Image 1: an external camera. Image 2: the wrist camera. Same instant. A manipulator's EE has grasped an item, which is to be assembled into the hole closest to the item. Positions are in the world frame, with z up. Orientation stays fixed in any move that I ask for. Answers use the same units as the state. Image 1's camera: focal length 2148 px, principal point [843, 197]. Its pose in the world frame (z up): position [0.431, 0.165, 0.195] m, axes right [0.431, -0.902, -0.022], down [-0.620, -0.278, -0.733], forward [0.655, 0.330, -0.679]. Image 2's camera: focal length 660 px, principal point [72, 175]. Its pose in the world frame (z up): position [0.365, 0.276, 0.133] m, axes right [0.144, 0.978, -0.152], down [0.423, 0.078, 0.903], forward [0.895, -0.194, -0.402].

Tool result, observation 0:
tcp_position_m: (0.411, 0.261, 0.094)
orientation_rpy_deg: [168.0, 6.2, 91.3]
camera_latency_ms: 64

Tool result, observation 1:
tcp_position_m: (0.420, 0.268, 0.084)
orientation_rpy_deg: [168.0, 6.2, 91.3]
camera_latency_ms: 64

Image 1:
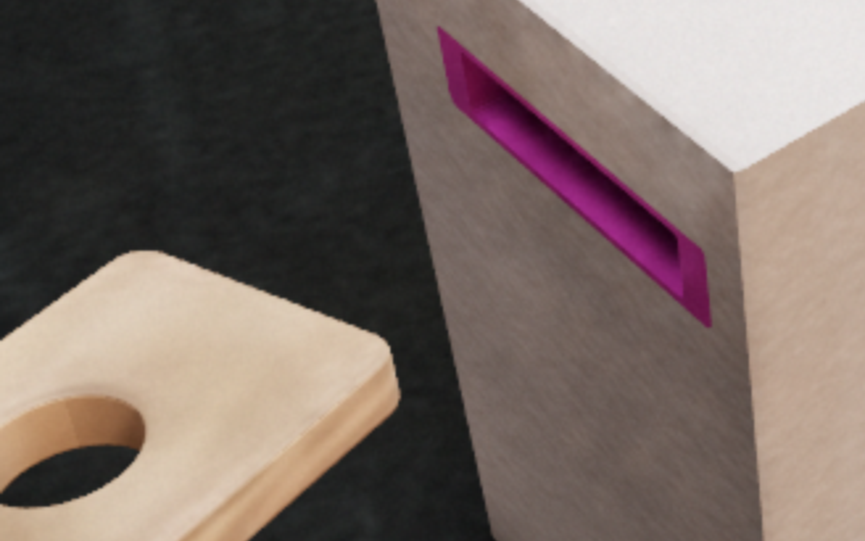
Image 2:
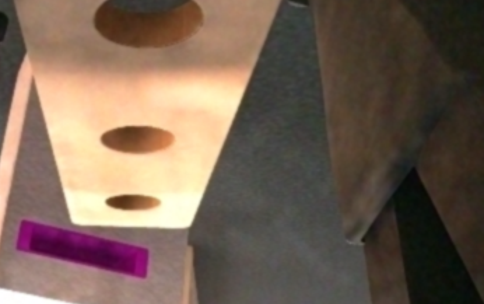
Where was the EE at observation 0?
(0.411, 0.261, 0.094)
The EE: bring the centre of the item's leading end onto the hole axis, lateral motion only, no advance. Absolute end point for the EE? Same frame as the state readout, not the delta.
(0.418, 0.264, 0.086)
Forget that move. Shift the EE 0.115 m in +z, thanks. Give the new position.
(0.420, 0.268, 0.199)
